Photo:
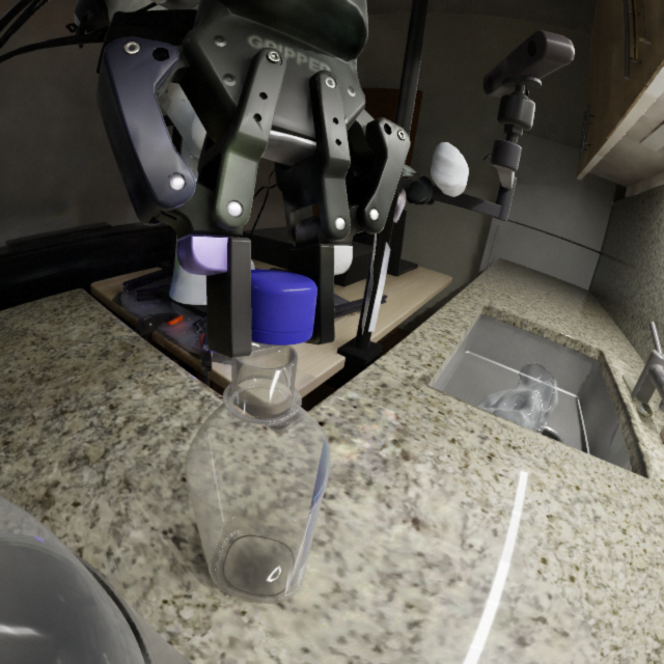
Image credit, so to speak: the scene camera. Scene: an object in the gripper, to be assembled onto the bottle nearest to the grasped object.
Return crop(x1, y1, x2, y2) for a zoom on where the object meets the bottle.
crop(190, 270, 340, 420)
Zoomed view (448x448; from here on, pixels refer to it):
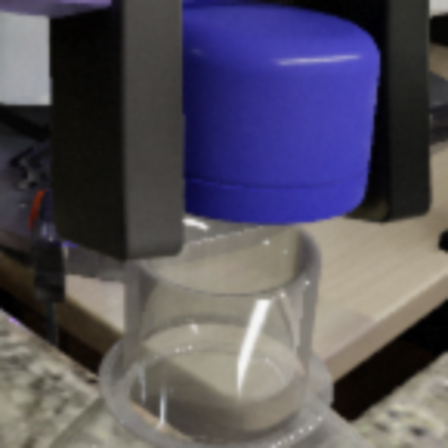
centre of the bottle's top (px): (224,248)
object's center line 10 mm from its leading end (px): (250,99)
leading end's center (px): (242,179)
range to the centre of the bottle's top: 13.0 cm
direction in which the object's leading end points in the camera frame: [-0.16, 0.94, 0.31]
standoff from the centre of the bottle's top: 10.7 mm
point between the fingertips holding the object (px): (246,232)

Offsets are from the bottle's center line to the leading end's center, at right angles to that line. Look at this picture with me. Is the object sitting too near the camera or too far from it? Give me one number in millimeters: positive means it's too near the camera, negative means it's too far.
+1.6 mm

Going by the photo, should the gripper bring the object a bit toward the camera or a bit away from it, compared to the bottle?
A bit away from the camera, 1.6 mm.

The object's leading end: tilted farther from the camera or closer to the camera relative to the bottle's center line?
closer

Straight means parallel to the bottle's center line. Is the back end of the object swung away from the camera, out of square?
Yes
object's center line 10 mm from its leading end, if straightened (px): (249,102)
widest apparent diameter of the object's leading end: 246 px
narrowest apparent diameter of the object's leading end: 81 px
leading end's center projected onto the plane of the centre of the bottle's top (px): (235,255)
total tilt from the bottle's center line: 6.9 degrees
